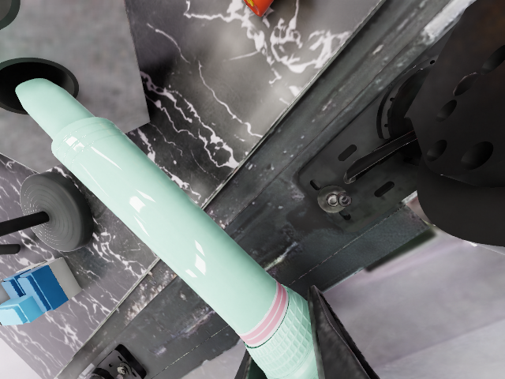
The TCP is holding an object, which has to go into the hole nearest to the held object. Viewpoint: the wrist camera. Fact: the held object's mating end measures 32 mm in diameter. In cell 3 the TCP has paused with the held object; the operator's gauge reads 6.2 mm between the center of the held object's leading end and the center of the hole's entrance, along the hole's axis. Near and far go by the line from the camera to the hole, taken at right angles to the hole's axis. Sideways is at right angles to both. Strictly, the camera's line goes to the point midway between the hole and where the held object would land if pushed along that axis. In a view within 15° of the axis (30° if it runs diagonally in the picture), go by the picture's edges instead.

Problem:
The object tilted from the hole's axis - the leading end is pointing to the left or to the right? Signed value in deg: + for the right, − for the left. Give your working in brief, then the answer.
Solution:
Leading end at (35, 89)
50 mm back along its center line: (106, 158)
If it were straight, that would be at (99, 163)
The difference has a component of 8.9 px to the right
At about 2.12 px/mm, that's 8.9 / 2.12 = 4.2 mm
Its back end leans asin(4.2 / 50) = 5° that way, so its leading end points to the left
So: -5

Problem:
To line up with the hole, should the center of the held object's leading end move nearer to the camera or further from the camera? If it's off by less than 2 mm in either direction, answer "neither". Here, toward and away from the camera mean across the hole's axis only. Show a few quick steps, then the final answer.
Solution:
Leading end at (35, 89), hole at (38, 89)
Gap along the axis ≈ 6.2 mm
Pushed straight in, it lands at (27, 80)
Its miss has a component of 12.3 px nearer to the camera
Scale that way ≈ 1.82 px/mm
Offset = 12.3 / 1.82 = 6.8 mm
So: Further
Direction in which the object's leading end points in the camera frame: [-0.70, -0.71, -0.07]
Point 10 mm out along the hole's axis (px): (50, 103)
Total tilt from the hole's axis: 5°
